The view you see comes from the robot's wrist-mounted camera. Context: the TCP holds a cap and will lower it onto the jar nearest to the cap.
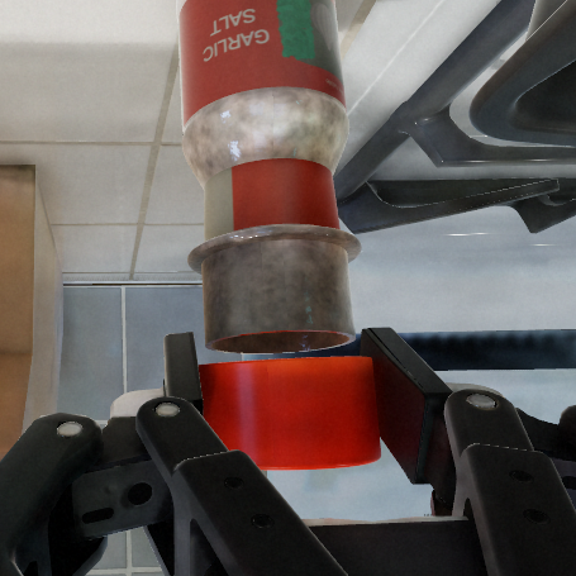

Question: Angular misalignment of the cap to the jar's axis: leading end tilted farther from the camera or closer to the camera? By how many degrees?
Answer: 5 degrees closer

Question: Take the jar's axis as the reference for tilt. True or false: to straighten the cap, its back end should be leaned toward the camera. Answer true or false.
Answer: true

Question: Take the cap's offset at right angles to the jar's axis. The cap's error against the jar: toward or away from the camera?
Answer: Toward

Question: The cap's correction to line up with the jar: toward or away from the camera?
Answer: Away

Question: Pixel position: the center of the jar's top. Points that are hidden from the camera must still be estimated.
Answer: (278, 343)

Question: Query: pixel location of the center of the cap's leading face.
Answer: (280, 361)

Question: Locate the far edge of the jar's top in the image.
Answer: (279, 353)

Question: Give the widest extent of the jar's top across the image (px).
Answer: 151

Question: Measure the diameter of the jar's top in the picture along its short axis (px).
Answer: 23

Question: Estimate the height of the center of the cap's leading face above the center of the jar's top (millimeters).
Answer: 6

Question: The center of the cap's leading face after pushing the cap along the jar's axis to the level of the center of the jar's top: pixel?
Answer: (278, 339)
